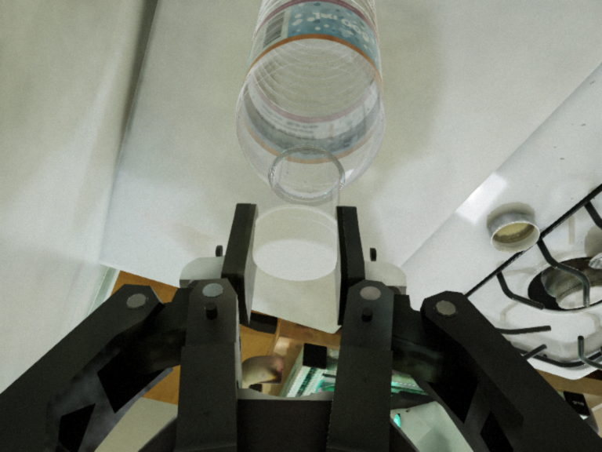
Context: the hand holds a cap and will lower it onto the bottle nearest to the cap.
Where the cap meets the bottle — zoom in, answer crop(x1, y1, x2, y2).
crop(220, 100, 380, 260)
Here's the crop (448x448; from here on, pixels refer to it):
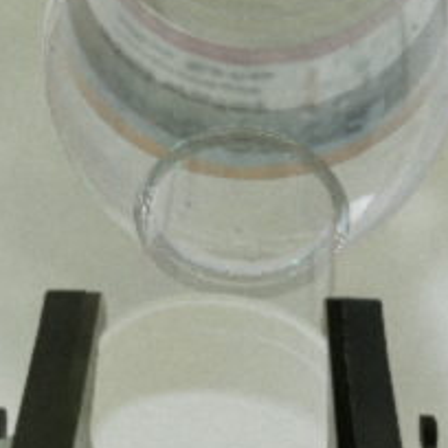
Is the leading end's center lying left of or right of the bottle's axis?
left
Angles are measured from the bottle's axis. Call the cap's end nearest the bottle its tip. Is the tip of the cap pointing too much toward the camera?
Yes
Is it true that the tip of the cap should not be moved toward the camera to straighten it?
Yes
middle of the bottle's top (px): (240, 226)
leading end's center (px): (216, 363)
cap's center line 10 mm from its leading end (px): (210, 435)
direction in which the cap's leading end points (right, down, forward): [0.06, -0.83, 0.56]
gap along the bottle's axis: 25.3 mm
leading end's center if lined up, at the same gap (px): (230, 365)
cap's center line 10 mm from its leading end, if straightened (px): (211, 427)
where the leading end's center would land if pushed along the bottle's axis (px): (227, 225)
